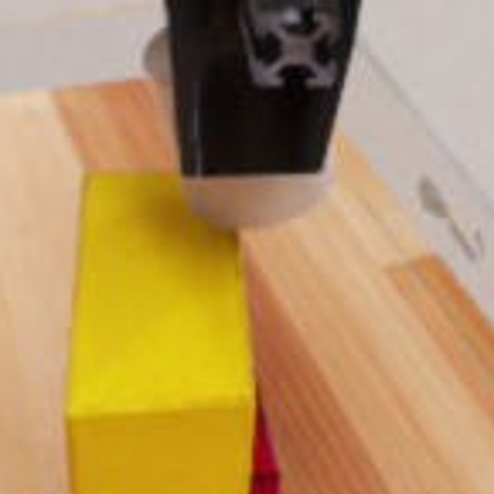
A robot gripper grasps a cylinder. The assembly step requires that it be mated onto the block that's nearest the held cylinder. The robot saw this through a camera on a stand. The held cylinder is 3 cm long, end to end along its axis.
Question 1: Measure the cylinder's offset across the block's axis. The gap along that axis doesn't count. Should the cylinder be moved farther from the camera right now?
No

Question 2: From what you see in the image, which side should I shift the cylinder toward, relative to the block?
The left

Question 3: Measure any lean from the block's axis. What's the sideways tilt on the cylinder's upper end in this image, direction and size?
Left, 13°
